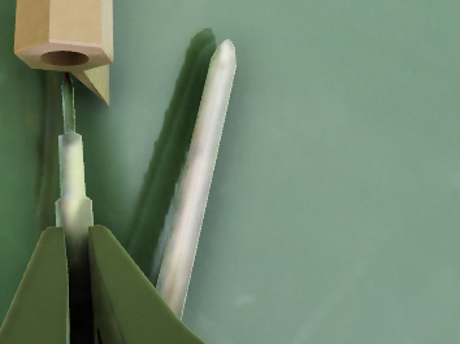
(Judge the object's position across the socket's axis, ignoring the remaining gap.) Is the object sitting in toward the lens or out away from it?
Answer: out
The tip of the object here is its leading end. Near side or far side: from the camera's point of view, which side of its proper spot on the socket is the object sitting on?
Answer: Far side
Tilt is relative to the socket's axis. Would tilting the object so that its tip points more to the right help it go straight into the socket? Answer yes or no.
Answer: yes
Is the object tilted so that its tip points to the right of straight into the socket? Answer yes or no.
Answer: no
